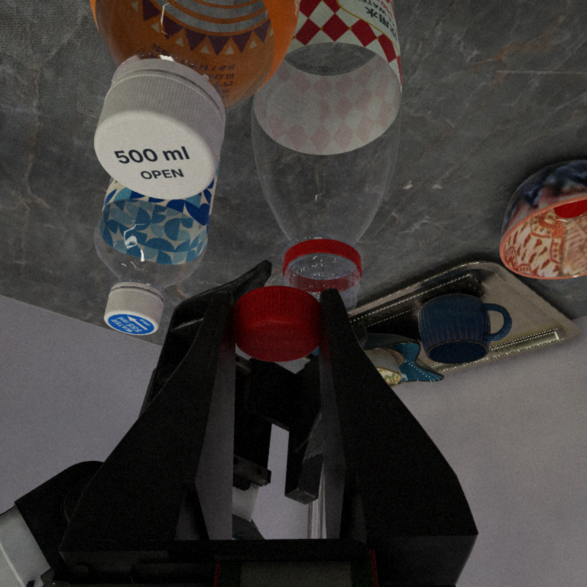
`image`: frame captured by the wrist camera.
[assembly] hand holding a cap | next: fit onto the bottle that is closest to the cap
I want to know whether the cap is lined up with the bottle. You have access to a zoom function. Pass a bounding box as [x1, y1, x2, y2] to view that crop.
[170, 200, 400, 430]
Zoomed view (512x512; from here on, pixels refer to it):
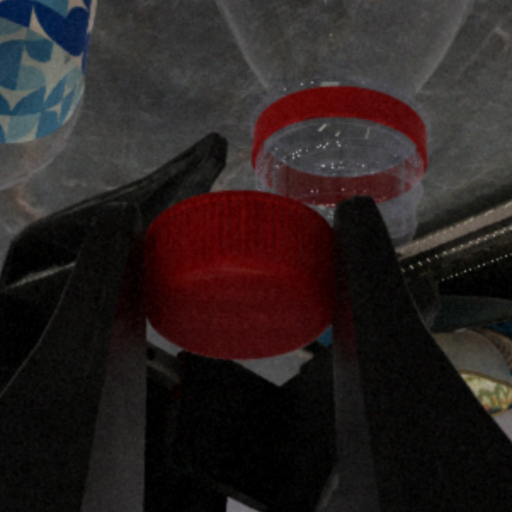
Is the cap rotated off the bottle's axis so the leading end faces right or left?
left
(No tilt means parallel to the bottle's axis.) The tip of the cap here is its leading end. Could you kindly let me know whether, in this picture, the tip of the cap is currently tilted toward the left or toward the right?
The tip is tilted toward the left.
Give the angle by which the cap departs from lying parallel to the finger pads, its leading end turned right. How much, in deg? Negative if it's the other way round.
0
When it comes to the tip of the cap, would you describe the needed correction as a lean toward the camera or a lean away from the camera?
Toward
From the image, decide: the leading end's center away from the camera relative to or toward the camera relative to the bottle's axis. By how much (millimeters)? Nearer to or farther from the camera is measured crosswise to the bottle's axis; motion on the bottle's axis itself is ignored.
toward, 3 mm
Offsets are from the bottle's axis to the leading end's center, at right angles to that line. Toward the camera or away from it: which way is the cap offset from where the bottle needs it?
Toward
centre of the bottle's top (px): (337, 229)
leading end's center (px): (241, 246)
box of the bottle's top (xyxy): [260, 190, 414, 264]
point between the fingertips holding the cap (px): (242, 271)
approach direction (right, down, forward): [0.05, -0.87, 0.49]
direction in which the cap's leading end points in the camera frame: [-0.01, -0.81, 0.58]
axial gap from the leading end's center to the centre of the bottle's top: 6 mm
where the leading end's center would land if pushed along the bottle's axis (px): (243, 213)
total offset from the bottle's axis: 15 mm
